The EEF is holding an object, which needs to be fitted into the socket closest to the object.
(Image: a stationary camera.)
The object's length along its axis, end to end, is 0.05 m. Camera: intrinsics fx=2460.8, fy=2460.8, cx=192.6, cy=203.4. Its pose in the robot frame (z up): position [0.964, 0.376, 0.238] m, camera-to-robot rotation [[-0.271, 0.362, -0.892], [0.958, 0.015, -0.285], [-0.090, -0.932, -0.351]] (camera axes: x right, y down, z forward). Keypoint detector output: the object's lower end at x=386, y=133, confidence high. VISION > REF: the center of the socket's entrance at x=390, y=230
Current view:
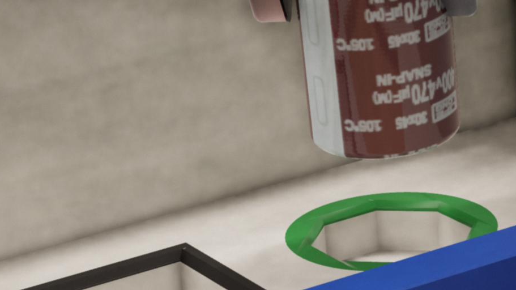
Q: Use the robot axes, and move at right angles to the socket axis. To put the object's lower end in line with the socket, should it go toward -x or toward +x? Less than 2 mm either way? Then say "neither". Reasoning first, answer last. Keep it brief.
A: Move to the right ≈ -0.4 mm, along [-0.22, 0.97, 0.00]
Move further from the camera ≈ 4.0 mm, along [-0.97, -0.22, 0.00]
x: -0.4 × -0.22 + 4.0 × -0.97 = -3.8 mm
=> -x
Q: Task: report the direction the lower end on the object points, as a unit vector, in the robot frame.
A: [-0.04, 0.02, -1.00]
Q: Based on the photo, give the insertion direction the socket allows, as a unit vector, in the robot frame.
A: [0.00, 0.00, -1.00]
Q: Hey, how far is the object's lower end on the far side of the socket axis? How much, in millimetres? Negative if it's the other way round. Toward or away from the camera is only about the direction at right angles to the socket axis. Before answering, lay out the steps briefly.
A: Lower end at x=386, y=133, socket at x=390, y=230
Gap along the axis ≈ 22.6 mm
Pushed straight in, it lands at x=392, y=237
Its miss has a component of 7.1 px nearer to the camera
Scale that way ≈ 1.79 px/mm
Offset = 7.1 / 1.79 = 4.0 mm
=> -4.0
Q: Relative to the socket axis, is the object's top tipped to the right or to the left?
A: Left
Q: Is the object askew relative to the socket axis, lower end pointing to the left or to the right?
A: Right
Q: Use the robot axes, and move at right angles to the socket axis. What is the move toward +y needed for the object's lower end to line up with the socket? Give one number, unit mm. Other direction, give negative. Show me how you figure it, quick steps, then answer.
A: Move to the right ≈ -0.4 mm, along [-0.22, 0.97, 0.00]
Move further from the camera ≈ 4.0 mm, along [-0.97, -0.22, 0.00]
y: -0.4 × 0.97 + 4.0 × -0.22 = -1.3 mm
=> -1.3
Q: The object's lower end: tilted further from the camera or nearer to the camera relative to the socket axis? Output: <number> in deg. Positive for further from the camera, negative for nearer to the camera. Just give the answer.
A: 2
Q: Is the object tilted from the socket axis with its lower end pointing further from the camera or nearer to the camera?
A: Further
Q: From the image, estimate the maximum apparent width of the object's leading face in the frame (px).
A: 150 px
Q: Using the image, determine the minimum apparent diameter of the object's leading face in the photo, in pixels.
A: 54 px
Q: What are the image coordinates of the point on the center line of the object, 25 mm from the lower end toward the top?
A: x=374, y=16
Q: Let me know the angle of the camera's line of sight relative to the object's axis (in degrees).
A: 69°
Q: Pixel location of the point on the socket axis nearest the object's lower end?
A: x=383, y=127
